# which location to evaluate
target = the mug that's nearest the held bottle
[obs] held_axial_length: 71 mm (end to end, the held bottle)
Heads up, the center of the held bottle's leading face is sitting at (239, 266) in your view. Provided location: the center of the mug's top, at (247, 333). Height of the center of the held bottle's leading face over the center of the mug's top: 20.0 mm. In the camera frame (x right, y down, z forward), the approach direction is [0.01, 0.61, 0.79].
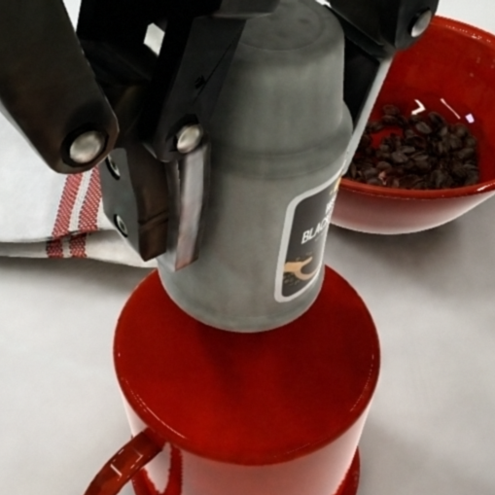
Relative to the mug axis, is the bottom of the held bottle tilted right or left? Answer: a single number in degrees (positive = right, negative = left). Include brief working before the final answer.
Bottom at (239, 266)
50 mm back along its center line: (257, 115)
If it were straight, that would be at (247, 107)
The difference has a component of 10.4 px right
At about 4.75 px/mm, that's 10.4 / 4.75 = 2.2 mm
Its tail end leans asin(2.2 / 50) = 3° that way, so its bottom points left
Answer: -3
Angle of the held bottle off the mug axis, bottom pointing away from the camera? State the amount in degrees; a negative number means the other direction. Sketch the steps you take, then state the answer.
Bottom at (239, 266)
50 mm back along its center line: (257, 115)
If it were straight, that would be at (247, 107)
The difference has a component of 6.7 px closer to the camera
At about 2.78 px/mm, that's 6.7 / 2.78 = 2.4 mm
Its tail end leans asin(2.4 / 50) = 3° that way, so its bottom points farther from the camera
Answer: 3
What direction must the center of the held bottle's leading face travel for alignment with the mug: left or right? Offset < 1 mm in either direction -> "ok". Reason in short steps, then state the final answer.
Bottom at (239, 266), mug at (247, 333)
Gap along the axis ≈ 20.0 mm
Pushed straight on, it lands at (237, 310)
Its miss has a component of 10.8 px left
Scale that way ≈ 3.35 px/mm
Offset = 10.8 / 3.35 = 3.2 mm
Answer: Right
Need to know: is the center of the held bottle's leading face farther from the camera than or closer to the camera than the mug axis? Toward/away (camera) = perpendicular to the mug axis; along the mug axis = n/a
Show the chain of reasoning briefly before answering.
Bottom at (239, 266), mug at (247, 333)
Gap along the axis ≈ 20.0 mm
Pushed straight on, it lands at (237, 310)
Its miss has a component of 22.1 px farther from the camera
Scale that way ≈ 2.67 px/mm
Offset = 22.1 / 2.67 = 8.3 mm
Answer: Farther
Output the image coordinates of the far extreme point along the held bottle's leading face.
(244, 206)
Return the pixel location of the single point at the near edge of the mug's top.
(241, 455)
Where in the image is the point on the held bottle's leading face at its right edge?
(322, 272)
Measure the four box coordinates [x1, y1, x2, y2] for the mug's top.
[118, 239, 379, 454]
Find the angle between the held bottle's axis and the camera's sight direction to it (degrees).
39°
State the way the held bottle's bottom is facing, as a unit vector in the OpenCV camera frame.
[-0.03, 0.57, 0.82]
